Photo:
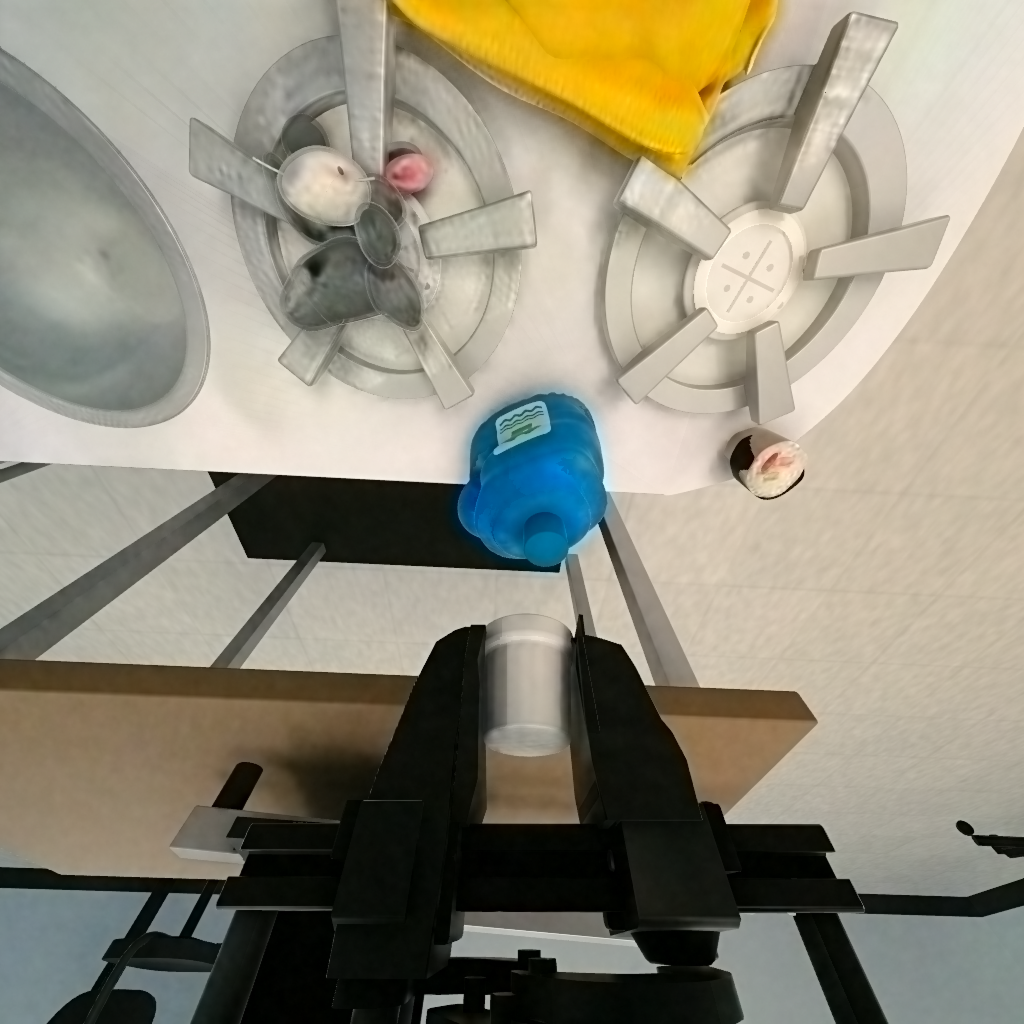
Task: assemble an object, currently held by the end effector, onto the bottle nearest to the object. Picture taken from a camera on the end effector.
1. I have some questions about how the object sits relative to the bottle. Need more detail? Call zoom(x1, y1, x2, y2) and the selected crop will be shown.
zoom(370, 430, 700, 760)
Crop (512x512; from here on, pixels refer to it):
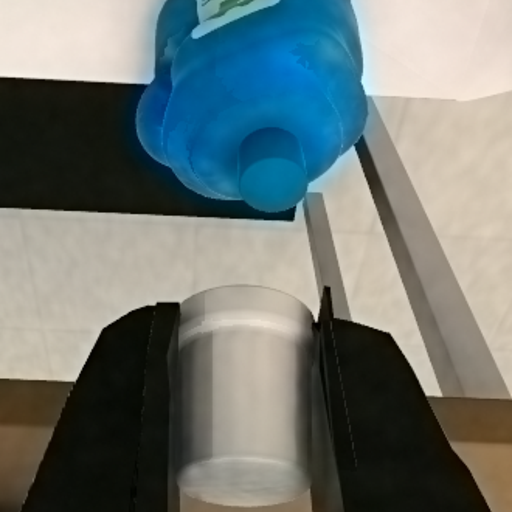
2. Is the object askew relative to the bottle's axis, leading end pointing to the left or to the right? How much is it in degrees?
Right, 1 deg
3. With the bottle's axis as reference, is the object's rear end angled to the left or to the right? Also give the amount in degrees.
Left, 1 deg
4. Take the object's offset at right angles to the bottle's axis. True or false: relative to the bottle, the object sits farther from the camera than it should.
True
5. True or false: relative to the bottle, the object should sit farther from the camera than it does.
False
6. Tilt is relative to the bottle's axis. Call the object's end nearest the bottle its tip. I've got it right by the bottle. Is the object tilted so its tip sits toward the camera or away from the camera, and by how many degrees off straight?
Tip toward the camera, 7°
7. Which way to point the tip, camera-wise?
Away from the camera.
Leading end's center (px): [242, 325]
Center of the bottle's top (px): [273, 186]
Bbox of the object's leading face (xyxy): [169, 282, 315, 360]
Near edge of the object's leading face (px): [236, 282]
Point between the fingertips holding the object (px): [241, 322]
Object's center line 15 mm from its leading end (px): [243, 417]
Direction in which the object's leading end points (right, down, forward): [0.02, -0.64, 0.77]
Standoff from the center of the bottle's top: 32.9 mm
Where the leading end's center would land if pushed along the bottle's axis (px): [238, 200]
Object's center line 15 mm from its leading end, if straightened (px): [244, 410]
